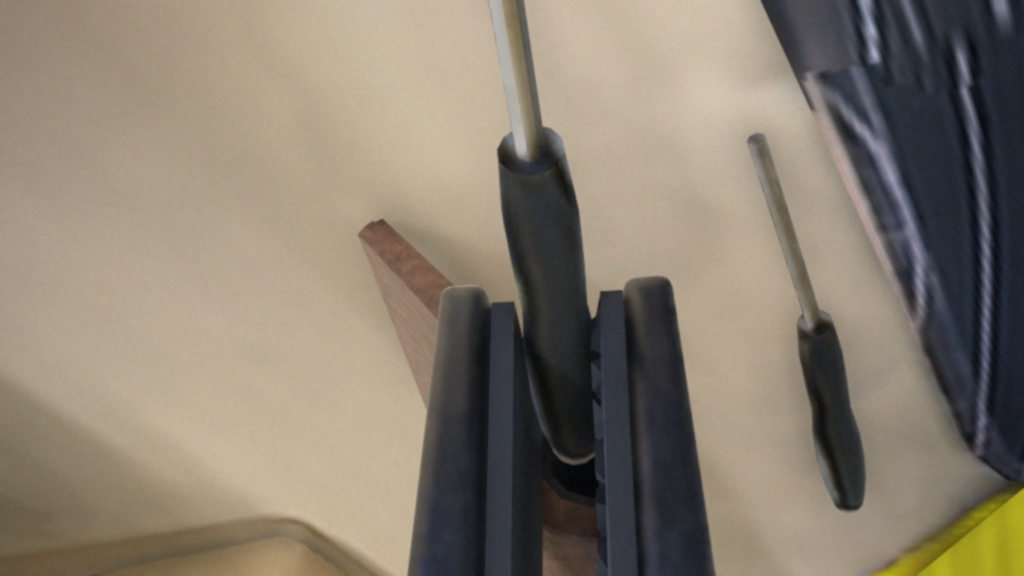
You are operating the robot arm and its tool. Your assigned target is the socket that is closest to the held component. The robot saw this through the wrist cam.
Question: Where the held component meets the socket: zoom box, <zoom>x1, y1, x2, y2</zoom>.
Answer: <zoom>440, 266, 750, 576</zoom>
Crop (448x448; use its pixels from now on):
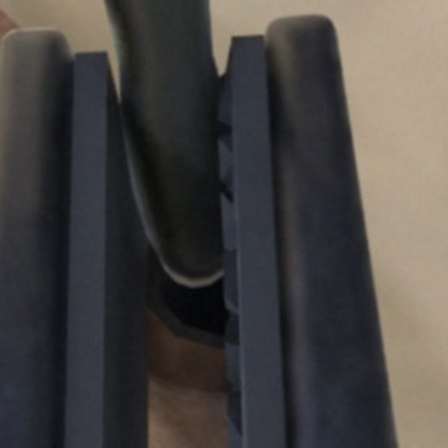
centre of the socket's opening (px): x=227, y=268
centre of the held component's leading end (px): x=196, y=256
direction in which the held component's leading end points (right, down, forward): [0.12, 0.57, 0.82]
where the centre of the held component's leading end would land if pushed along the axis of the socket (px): x=200, y=276

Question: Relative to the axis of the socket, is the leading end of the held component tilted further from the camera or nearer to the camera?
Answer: further

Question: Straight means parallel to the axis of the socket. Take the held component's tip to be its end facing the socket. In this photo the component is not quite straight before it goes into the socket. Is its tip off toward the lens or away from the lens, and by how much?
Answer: Away from the lens, 5.9°

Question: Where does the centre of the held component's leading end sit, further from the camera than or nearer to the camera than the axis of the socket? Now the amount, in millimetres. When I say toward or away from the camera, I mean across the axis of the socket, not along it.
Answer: 0 mm

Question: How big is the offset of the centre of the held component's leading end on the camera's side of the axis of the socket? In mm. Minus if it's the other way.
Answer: 0
